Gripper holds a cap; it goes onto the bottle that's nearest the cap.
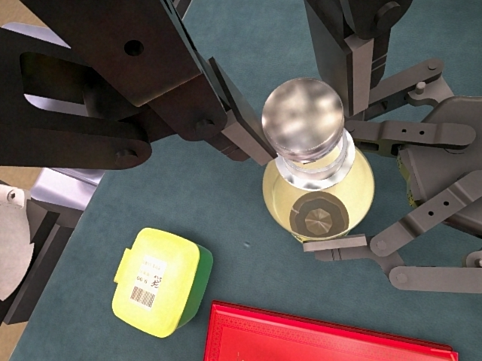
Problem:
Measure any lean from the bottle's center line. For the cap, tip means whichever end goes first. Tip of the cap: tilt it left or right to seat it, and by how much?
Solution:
Left by 3°

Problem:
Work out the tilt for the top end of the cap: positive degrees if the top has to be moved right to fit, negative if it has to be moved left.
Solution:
+3°

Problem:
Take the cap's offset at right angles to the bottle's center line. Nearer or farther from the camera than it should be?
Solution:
farther

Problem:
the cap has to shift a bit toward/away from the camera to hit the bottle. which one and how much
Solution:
toward, 5.3 mm

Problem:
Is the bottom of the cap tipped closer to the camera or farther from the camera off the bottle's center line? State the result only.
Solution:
farther

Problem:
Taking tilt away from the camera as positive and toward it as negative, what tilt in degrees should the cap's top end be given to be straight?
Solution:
+9°
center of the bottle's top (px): (312, 141)
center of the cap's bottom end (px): (304, 125)
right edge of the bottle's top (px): (347, 136)
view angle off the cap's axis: 18°
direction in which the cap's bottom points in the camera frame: [0.31, 0.11, 0.95]
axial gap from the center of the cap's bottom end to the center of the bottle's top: 3.4 mm
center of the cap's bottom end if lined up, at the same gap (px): (312, 138)
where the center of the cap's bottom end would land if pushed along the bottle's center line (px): (304, 129)
